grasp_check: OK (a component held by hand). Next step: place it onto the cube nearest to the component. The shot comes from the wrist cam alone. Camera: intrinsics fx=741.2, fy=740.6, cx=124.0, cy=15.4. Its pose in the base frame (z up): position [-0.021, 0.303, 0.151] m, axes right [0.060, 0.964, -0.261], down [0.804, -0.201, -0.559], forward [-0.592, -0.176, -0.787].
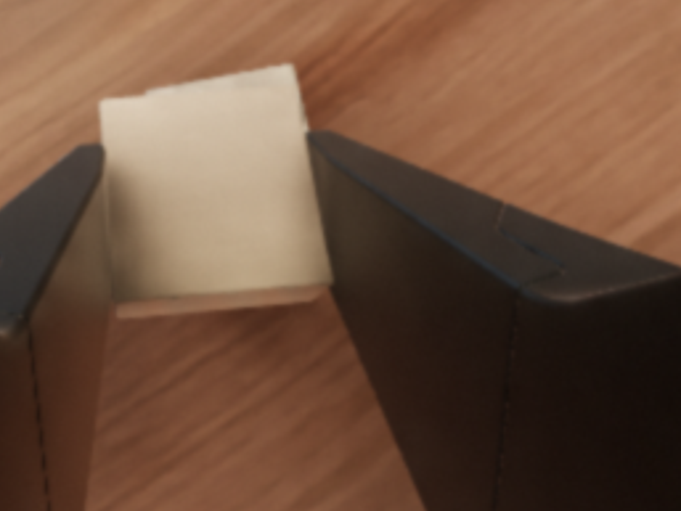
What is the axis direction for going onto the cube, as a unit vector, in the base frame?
[0.00, 0.00, -1.00]
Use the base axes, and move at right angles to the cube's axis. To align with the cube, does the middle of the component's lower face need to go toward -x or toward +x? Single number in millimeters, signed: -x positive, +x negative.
16
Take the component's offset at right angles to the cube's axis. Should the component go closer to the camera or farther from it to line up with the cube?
Farther
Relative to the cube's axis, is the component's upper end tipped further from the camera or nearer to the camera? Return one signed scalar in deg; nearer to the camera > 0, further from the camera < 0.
10
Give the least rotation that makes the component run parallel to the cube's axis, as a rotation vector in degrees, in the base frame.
[13, -7, 0]
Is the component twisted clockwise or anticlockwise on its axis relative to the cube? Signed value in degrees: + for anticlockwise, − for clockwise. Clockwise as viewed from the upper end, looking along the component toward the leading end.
0
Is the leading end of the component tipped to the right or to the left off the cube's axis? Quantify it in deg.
Left, 11°
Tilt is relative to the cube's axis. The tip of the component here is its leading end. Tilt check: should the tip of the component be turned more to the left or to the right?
right
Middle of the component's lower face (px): (203, 213)
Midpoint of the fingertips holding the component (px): (193, 173)
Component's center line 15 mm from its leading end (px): (209, 186)
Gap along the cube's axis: 10 mm
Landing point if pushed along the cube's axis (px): (214, 235)
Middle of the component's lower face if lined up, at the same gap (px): (218, 118)
